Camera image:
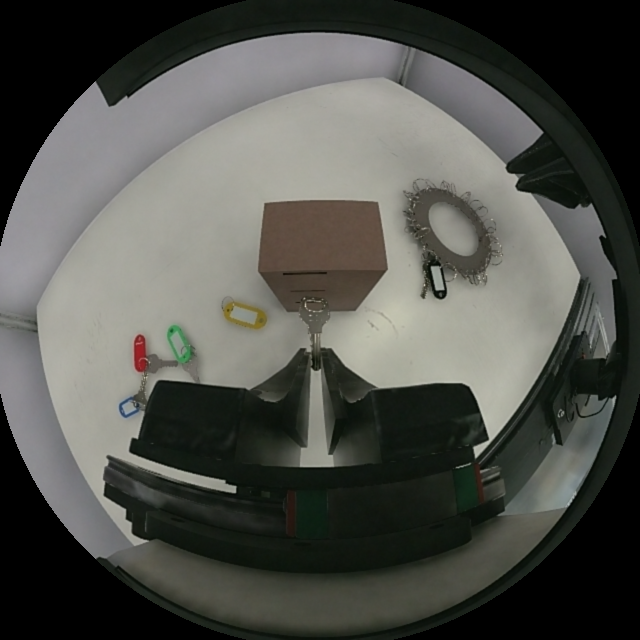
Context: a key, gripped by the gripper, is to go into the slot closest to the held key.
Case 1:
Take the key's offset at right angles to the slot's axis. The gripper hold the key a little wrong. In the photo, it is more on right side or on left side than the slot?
Right side
